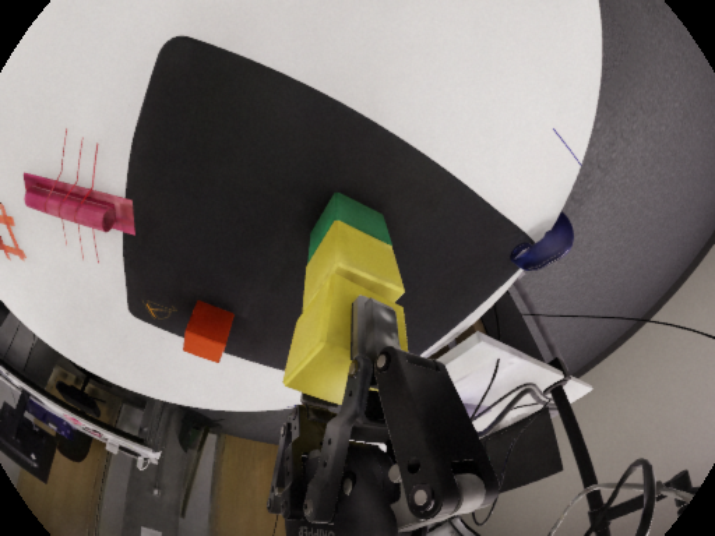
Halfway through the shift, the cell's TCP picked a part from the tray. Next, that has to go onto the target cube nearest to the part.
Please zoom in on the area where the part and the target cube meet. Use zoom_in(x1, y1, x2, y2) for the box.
zoom_in(270, 220, 470, 420)
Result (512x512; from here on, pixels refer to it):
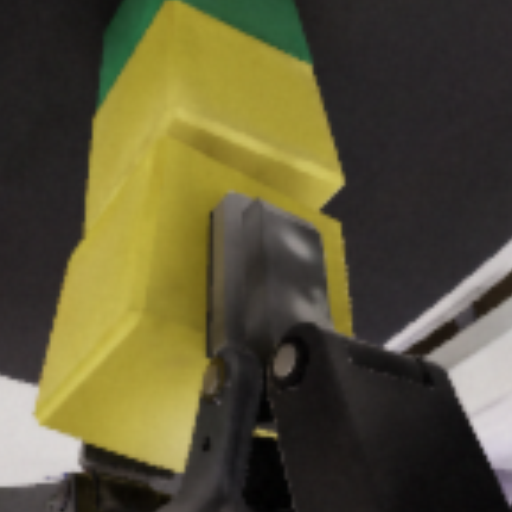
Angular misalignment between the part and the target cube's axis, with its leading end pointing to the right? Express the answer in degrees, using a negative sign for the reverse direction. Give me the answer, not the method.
+6
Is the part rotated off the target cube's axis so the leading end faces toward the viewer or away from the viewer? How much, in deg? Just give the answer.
3° away
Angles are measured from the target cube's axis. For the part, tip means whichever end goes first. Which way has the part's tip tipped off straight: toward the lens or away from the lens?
Away from the lens, by 3°.
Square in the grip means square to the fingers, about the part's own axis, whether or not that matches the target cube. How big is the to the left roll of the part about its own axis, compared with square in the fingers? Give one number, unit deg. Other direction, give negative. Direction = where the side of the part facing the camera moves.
0
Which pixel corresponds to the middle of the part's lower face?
(201, 239)
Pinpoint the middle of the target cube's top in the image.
(211, 215)
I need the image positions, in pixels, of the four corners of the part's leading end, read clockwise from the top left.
(163, 128), (343, 220), (230, 324), (70, 255)
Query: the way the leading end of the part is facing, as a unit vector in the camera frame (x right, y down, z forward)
[0.03, -0.60, 0.80]
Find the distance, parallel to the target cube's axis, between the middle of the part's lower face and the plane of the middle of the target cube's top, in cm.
0.56 cm
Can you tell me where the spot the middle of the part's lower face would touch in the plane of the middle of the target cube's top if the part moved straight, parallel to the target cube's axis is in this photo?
(200, 222)
